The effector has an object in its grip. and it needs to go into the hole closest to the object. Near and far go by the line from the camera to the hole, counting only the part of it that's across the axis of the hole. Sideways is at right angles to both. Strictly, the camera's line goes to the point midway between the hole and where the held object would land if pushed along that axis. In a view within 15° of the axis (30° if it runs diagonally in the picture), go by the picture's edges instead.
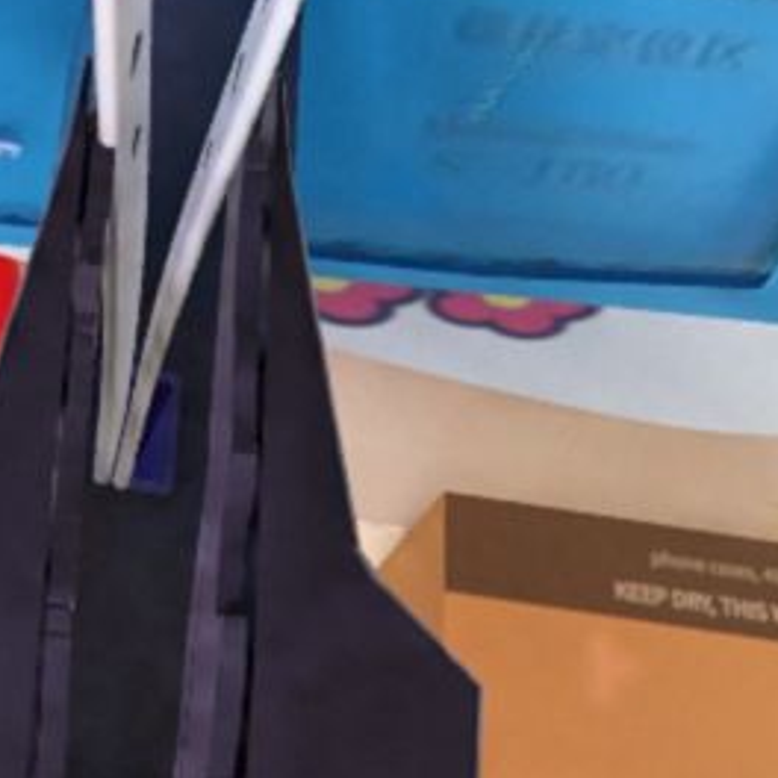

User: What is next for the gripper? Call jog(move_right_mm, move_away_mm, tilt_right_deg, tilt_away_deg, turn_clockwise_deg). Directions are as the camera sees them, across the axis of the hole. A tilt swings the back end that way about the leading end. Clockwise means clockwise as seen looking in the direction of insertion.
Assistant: jog(0.7, 4.0, 6, 0, -7)

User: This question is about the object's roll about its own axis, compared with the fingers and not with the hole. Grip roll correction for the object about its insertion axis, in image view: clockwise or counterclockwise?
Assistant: counterclockwise

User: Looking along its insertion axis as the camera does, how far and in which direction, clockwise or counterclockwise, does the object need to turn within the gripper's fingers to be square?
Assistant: It needs to turn 8° counterclockwise in the fingers.

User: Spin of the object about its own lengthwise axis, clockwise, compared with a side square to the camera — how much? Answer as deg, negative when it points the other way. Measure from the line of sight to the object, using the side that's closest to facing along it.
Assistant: 3

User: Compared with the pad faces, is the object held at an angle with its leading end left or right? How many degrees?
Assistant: 0°
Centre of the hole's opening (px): (137, 427)
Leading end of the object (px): (119, 445)
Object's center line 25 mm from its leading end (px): (147, 290)
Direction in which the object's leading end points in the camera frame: [-0.04, 0.49, 0.87]
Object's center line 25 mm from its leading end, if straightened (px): (185, 305)
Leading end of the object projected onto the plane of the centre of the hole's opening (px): (111, 461)
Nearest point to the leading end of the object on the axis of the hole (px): (145, 410)
